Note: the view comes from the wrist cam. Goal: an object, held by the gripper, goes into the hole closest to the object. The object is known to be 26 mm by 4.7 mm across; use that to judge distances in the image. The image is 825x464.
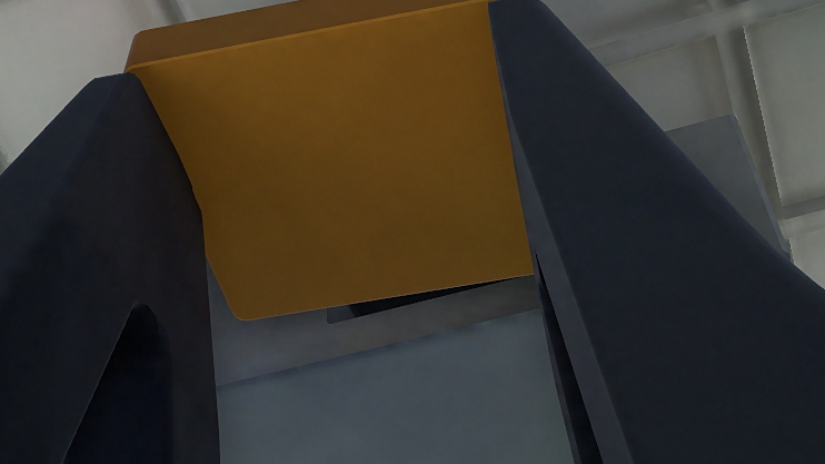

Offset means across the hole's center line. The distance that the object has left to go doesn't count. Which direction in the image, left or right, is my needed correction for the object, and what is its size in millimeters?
Right, 7.3 mm

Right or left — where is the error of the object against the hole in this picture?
Left

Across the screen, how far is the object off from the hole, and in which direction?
7.3 mm to the left

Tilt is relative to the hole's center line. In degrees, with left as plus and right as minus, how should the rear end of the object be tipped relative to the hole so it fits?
+7.2°

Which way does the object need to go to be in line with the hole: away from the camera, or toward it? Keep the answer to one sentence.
It needs to go away from the camera.
